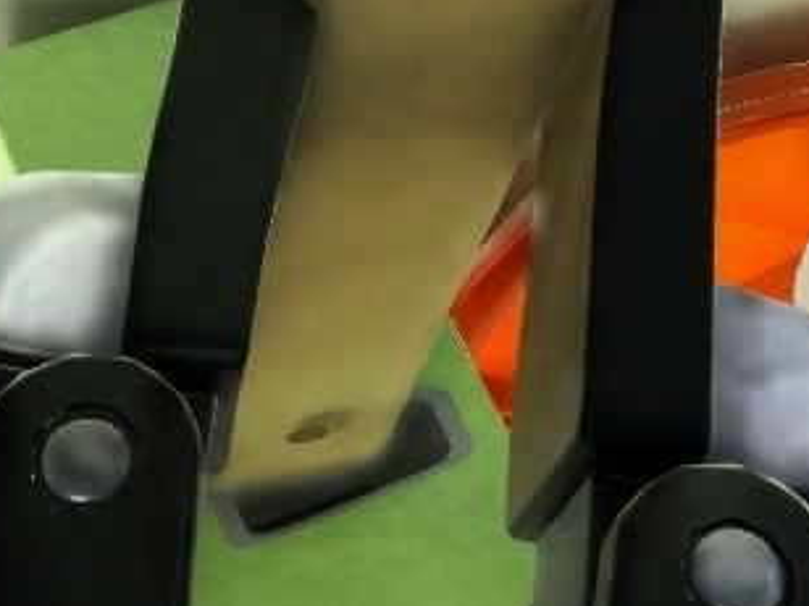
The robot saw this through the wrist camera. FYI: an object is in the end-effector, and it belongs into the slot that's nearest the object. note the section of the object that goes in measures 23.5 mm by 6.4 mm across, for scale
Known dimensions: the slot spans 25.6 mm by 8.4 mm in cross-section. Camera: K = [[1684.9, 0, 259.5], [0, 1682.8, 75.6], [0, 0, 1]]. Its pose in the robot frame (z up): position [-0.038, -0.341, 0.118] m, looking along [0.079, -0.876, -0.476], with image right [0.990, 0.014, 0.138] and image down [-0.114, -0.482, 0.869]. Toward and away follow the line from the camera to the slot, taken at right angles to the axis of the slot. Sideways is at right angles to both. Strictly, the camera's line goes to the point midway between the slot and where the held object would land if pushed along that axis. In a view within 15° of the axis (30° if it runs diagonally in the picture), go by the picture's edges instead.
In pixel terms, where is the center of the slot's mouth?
[340, 464]
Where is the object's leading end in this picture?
[273, 456]
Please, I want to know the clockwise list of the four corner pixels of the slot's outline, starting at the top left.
[222, 470], [424, 391], [456, 457], [251, 541]
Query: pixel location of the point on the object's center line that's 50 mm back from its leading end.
[337, 273]
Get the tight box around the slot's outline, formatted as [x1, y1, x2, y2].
[222, 391, 456, 541]
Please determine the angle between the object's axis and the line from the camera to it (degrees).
19 degrees
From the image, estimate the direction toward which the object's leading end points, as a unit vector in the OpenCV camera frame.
[-0.10, 0.51, 0.85]
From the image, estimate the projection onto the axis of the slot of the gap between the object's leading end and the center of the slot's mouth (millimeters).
0.4 mm
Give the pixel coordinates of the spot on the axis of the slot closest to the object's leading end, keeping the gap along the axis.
[341, 463]
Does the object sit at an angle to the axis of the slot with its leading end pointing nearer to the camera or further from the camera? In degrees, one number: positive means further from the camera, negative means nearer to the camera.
-1
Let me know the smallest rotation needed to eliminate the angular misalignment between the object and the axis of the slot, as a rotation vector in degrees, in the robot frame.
[1, 0, 0]
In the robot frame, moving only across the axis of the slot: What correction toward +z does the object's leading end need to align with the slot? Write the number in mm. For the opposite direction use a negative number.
+1.5
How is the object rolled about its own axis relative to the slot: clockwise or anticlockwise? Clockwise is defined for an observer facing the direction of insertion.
Clockwise
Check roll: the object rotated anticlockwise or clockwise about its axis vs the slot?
Clockwise
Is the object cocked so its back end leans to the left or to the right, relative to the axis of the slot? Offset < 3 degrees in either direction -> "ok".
ok
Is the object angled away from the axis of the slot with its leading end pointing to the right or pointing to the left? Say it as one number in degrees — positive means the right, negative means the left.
+1
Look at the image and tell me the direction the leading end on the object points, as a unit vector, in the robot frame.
[-0.09, -1.00, 0.02]
